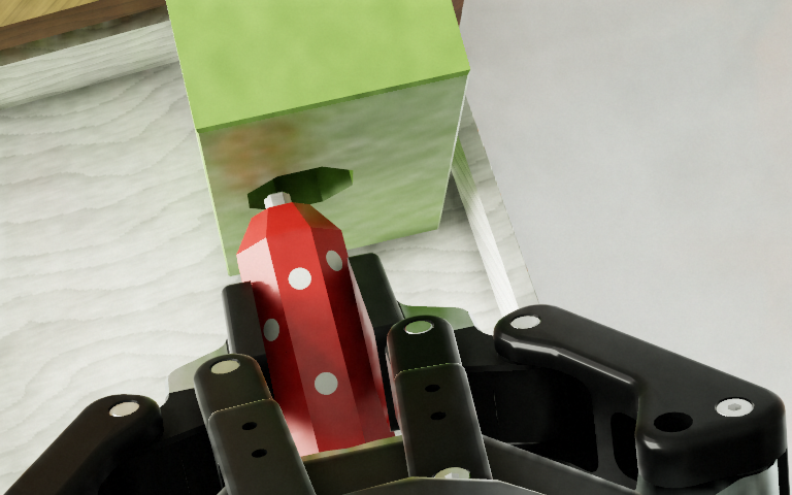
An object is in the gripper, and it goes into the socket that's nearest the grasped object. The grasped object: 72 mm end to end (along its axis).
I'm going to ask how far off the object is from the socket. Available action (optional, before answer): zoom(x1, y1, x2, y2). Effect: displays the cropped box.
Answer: zoom(10, 45, 460, 495)
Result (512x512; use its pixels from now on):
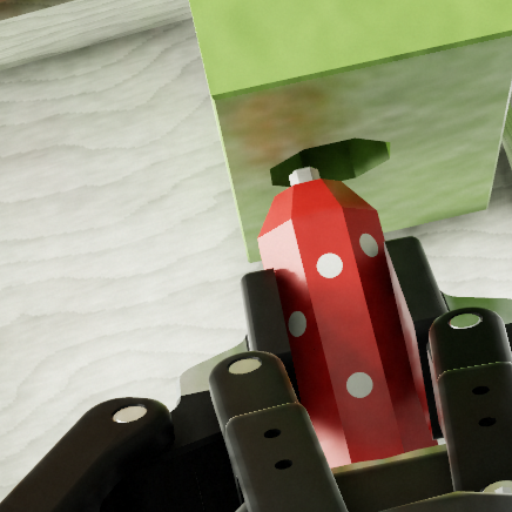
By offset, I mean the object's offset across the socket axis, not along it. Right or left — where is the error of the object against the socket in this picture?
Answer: Left
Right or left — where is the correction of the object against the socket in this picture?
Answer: Right
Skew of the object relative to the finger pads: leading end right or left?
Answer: left
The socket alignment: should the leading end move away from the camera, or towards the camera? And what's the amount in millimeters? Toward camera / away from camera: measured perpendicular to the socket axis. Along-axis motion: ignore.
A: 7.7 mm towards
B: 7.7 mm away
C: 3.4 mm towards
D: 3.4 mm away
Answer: D
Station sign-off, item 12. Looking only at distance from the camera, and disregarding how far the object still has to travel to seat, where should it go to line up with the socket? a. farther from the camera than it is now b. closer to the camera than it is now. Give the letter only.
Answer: a
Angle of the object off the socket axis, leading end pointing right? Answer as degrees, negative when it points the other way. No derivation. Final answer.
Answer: -0.5
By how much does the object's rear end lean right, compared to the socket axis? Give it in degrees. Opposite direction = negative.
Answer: 0.5
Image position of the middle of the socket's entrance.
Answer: x=330, y=164
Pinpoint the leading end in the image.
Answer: x=303, y=172
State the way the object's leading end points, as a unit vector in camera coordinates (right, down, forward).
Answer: [-0.25, -0.92, 0.30]
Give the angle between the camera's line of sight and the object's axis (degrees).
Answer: 70.0°
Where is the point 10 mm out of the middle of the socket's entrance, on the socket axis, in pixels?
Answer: x=343, y=214
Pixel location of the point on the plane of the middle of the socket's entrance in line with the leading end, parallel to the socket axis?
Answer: x=301, y=164
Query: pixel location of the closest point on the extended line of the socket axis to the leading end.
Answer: x=332, y=171
